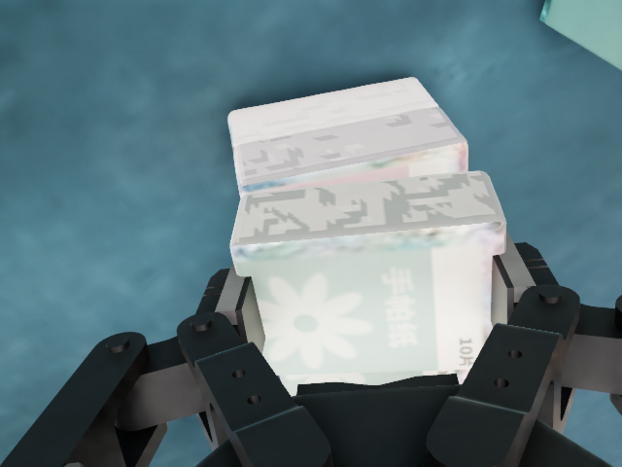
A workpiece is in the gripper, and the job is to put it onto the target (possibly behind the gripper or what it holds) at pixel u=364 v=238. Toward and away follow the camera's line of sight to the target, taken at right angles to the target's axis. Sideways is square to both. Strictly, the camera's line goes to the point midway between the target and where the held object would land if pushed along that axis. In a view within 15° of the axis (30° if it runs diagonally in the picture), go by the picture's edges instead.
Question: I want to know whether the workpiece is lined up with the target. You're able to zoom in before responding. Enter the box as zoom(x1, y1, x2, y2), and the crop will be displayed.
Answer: zoom(160, 70, 540, 450)
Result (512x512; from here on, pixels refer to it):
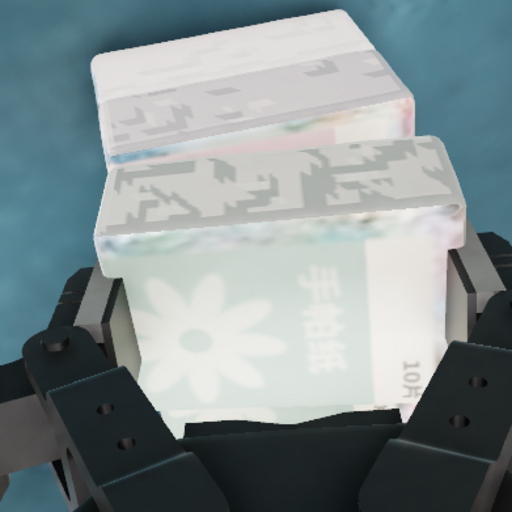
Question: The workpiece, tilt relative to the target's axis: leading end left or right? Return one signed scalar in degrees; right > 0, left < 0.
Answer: 11
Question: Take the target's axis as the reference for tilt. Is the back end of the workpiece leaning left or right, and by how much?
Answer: Left, 11°
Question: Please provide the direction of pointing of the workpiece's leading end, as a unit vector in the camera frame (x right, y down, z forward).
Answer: [0.03, -0.58, 0.82]
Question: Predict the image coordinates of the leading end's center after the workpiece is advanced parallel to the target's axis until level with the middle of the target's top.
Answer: [275, 226]
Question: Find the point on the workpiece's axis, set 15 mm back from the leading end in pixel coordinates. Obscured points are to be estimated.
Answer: [286, 288]
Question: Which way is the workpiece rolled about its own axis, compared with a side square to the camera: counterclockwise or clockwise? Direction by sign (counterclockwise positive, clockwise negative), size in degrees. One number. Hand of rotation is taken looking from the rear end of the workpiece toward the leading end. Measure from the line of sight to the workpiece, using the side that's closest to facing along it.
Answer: 1
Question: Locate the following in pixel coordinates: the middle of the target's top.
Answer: [275, 226]
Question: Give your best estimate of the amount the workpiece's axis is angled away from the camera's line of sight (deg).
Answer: 37°
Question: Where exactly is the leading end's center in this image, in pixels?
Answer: [283, 246]
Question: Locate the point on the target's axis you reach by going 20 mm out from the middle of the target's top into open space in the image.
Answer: [296, 278]
